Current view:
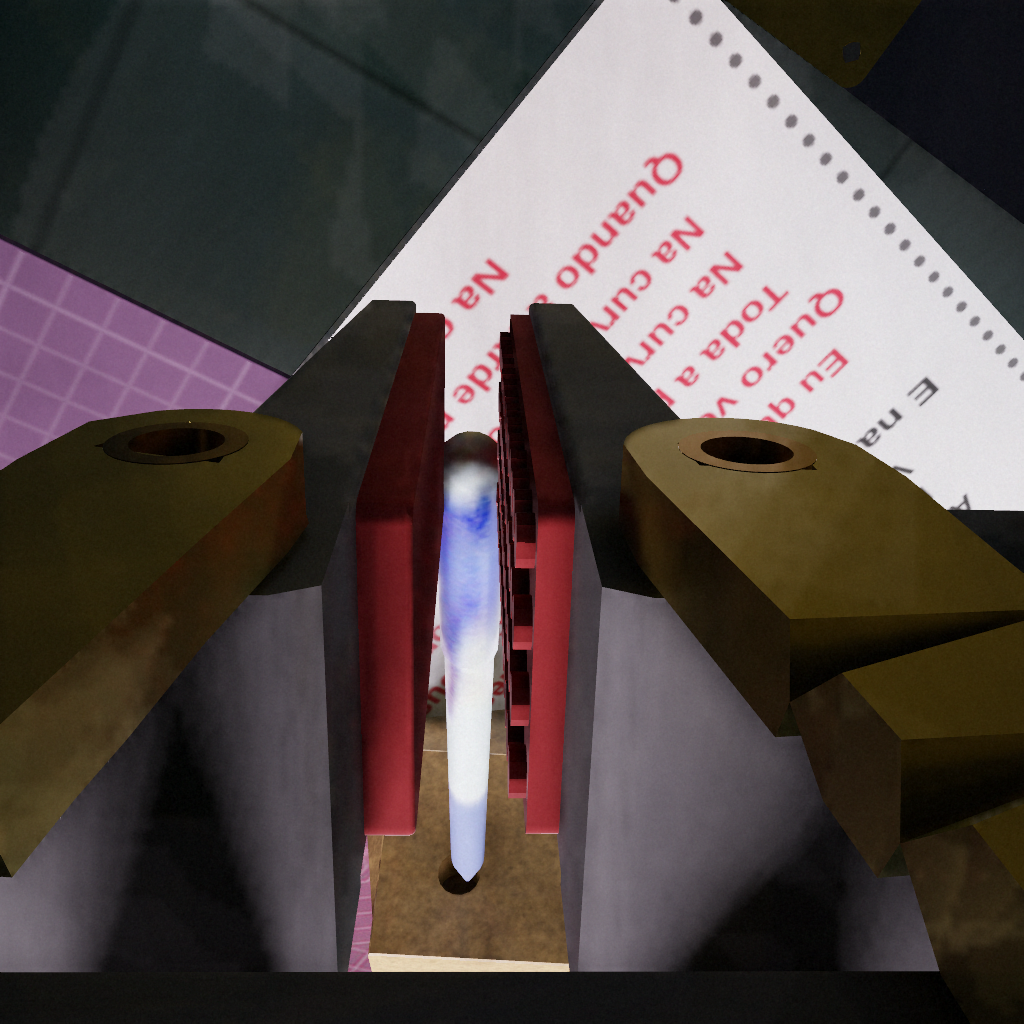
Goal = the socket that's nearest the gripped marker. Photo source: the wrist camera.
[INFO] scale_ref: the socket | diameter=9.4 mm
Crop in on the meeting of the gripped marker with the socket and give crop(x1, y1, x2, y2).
crop(420, 810, 540, 930)
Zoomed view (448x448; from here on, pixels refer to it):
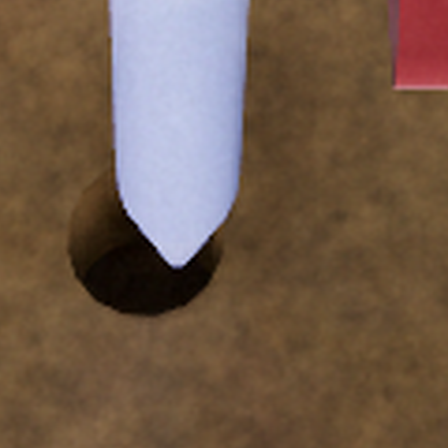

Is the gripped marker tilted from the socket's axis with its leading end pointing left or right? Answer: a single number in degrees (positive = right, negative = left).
0

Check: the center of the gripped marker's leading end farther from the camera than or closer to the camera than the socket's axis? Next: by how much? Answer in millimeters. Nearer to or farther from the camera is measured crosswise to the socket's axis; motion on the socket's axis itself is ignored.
Closer, 1.9 mm

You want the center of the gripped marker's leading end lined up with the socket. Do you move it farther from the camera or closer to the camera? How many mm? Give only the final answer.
Farther, 1.9 mm

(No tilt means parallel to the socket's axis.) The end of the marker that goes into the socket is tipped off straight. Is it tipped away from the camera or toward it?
away

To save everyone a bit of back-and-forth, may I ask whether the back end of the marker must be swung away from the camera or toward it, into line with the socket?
Away

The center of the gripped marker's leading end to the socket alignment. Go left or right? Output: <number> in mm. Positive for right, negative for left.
-1.9

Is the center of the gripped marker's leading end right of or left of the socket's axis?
Right

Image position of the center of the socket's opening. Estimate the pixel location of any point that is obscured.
(145, 237)

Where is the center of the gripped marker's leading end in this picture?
(177, 252)

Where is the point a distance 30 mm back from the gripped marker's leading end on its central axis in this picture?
(179, 86)

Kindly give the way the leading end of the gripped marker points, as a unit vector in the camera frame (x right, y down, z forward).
[-0.04, 0.58, 0.81]

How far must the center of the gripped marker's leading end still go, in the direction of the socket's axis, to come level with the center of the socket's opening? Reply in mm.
2.6 mm

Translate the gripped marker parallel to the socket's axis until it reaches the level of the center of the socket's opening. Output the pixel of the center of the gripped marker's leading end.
(177, 268)

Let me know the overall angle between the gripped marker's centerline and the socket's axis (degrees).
3°
